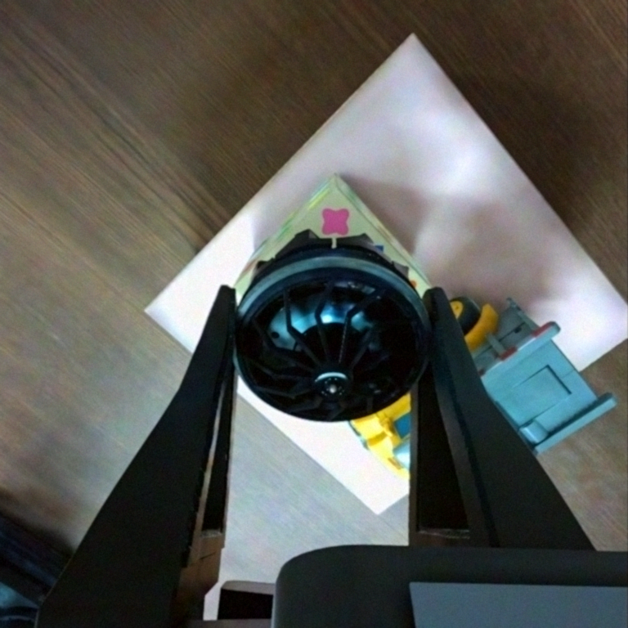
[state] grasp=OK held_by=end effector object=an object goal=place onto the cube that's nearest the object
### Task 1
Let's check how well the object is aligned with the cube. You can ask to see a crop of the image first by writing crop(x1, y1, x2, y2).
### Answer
crop(150, 120, 530, 500)
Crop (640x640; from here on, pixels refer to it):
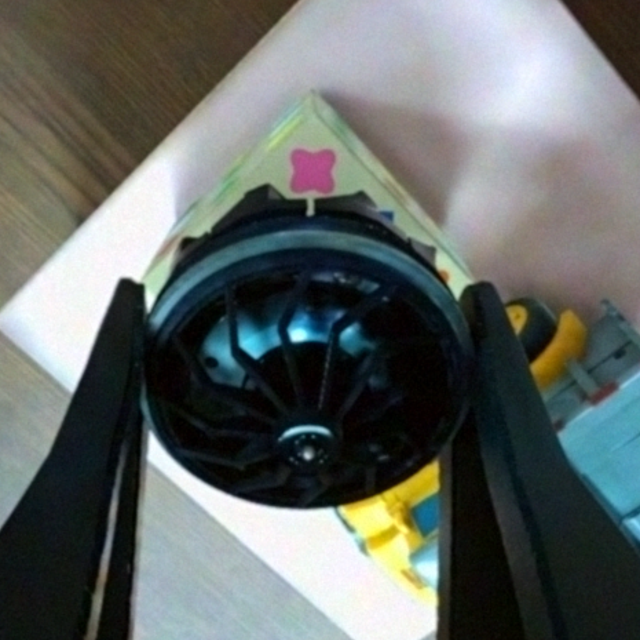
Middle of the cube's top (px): (309, 288)
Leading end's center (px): (304, 306)
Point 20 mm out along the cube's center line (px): (310, 318)
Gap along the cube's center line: 40.2 mm
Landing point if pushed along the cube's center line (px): (303, 246)
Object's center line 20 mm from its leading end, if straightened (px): (304, 350)
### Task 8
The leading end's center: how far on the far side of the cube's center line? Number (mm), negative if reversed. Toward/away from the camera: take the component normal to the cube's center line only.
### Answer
-9.6
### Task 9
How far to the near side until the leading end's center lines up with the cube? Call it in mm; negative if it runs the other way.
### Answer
-9.6
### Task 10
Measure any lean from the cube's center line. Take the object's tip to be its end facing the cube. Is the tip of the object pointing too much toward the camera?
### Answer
Yes
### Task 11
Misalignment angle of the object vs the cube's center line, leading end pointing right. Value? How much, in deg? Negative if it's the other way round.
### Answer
-1
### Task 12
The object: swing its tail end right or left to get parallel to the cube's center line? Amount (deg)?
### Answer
1° left
